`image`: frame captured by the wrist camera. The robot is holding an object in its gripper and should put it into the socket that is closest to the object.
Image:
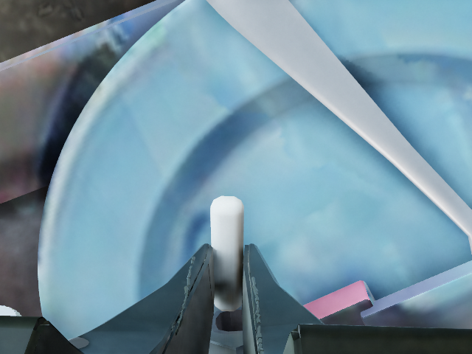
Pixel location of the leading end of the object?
x=228, y=306
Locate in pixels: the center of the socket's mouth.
x=237, y=320
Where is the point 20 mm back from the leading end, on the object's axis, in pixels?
x=227, y=252
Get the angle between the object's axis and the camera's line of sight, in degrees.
45
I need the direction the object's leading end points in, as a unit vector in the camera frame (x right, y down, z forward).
[0.00, 0.85, 0.53]
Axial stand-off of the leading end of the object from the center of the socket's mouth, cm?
0.27 cm
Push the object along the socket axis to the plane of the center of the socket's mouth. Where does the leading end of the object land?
x=229, y=314
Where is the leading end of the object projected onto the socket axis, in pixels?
x=236, y=311
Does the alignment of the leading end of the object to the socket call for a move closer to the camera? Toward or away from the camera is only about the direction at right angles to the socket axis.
yes
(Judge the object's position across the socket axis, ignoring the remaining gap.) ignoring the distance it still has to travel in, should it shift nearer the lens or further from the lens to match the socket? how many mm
nearer the lens, 3.4 mm
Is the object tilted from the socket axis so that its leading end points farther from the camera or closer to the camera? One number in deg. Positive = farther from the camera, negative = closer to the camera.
+15
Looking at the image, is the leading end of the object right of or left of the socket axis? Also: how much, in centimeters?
0.22 cm left
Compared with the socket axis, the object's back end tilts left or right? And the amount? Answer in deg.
4° right
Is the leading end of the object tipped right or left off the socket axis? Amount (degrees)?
4° left
